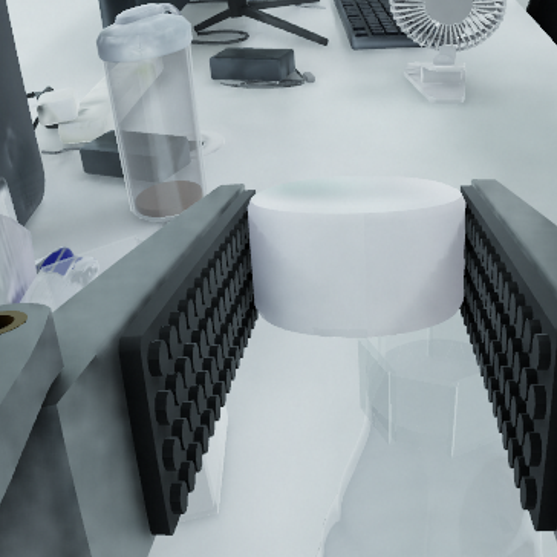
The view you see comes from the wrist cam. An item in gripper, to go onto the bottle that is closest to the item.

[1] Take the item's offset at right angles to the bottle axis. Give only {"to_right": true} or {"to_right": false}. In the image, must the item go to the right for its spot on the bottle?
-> {"to_right": true}

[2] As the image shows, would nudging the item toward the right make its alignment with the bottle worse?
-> No

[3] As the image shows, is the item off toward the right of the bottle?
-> No

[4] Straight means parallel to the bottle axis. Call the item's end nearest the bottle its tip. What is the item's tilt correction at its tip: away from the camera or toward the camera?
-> The tip needs 16° away from the camera.

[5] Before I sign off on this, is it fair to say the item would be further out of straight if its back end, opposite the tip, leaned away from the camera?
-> Yes

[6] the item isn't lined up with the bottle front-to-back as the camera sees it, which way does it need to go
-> back, away from the camera

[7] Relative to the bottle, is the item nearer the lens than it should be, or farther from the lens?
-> Nearer

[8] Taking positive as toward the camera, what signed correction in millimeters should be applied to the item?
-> -1 mm
